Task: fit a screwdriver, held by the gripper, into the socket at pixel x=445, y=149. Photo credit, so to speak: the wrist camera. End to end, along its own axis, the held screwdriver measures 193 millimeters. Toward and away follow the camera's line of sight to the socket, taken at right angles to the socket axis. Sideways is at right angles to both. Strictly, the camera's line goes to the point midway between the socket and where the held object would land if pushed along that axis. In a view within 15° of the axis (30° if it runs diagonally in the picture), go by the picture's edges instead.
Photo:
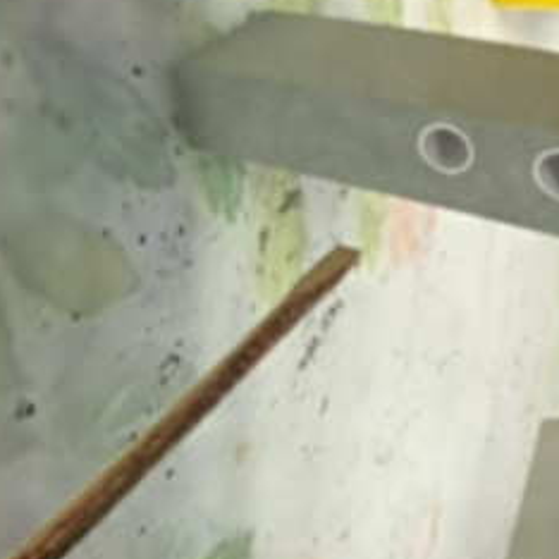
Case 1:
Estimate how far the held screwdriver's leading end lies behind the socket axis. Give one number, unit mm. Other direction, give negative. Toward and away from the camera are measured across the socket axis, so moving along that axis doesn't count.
+9.4
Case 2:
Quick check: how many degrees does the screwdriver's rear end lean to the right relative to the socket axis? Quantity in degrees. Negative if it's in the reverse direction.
-1
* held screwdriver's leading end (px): (350, 249)
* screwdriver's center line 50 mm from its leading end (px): (194, 406)
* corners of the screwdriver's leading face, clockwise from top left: (338, 243), (362, 250), (362, 254), (338, 248)
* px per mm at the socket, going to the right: 4.7
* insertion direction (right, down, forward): [0.61, -0.49, 0.62]
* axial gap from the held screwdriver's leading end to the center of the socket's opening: 32.8 mm
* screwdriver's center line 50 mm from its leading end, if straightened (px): (197, 408)
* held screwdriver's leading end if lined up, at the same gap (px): (377, 223)
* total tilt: 1°
